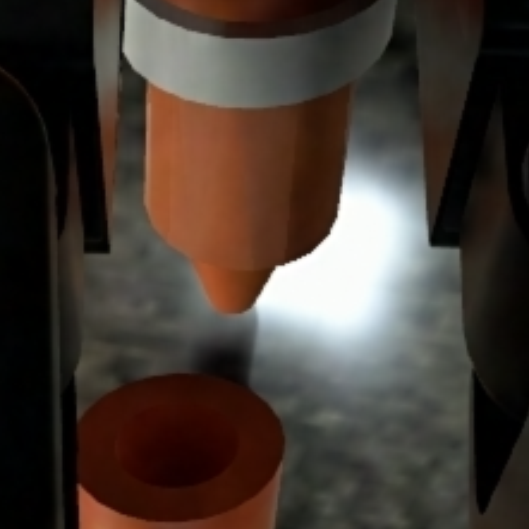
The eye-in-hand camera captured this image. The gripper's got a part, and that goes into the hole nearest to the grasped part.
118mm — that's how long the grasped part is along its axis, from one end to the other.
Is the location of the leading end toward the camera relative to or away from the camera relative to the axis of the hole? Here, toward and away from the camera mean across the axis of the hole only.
Away
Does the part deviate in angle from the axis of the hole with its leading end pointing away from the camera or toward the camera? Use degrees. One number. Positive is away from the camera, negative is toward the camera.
8
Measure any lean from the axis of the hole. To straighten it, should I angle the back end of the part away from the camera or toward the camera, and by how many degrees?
Away from the camera, 8 degrees
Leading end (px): (233, 297)
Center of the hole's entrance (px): (177, 444)
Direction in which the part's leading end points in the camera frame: [0.02, 0.73, 0.68]
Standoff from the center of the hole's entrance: 15.2 mm
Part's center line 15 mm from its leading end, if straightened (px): (244, 152)
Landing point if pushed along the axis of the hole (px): (222, 426)
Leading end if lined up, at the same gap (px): (185, 315)
